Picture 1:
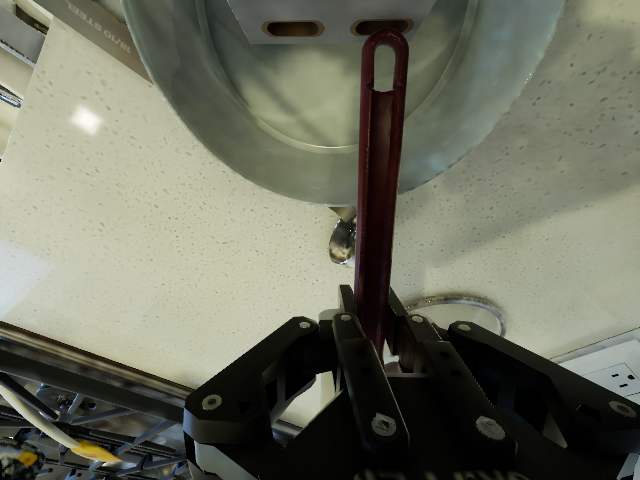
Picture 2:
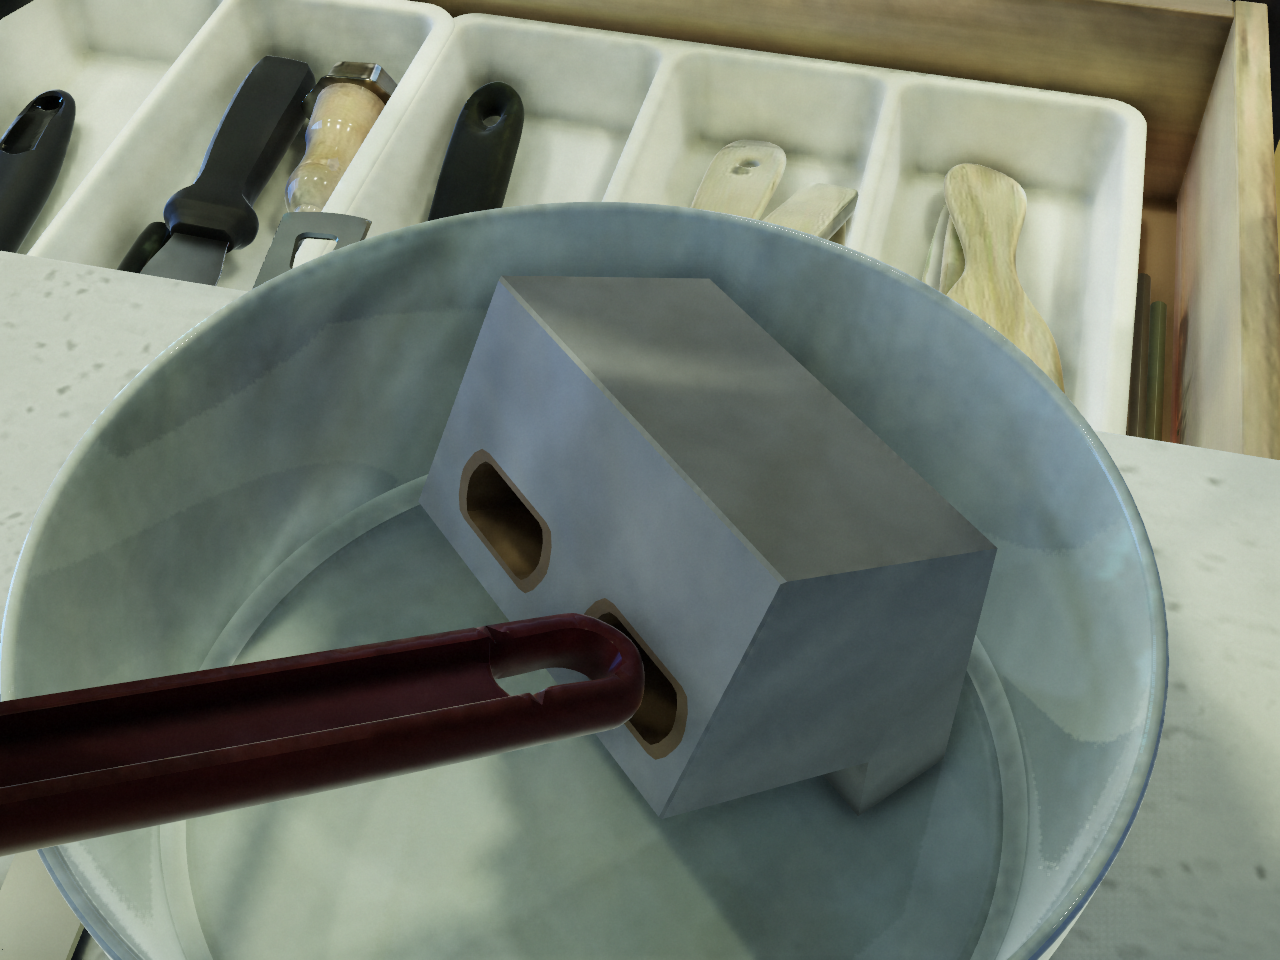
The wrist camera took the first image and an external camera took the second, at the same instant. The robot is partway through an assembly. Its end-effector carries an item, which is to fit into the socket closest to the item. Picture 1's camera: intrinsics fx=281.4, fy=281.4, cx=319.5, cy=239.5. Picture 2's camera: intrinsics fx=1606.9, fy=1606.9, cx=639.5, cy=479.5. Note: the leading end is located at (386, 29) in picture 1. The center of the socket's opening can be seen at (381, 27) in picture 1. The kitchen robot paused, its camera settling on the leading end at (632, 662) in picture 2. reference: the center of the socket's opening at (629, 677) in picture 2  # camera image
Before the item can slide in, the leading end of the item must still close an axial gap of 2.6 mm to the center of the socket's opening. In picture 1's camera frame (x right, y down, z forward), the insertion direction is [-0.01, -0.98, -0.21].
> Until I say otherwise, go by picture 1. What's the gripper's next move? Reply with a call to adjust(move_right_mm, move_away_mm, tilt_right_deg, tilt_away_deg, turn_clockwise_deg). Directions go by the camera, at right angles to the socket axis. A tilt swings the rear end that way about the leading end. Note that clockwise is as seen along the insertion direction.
adjust(-2.1, 4.4, 1, -1, 0)
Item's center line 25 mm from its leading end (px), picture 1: (382, 93)
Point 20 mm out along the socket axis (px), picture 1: (379, 78)
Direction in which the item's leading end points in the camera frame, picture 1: [0.01, -0.97, -0.23]
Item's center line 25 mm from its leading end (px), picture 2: (493, 687)
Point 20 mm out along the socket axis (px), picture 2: (524, 698)
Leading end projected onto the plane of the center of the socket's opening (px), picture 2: (645, 660)
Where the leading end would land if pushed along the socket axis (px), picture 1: (386, 21)
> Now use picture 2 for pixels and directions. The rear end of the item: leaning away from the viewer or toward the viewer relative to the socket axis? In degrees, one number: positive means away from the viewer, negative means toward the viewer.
+1
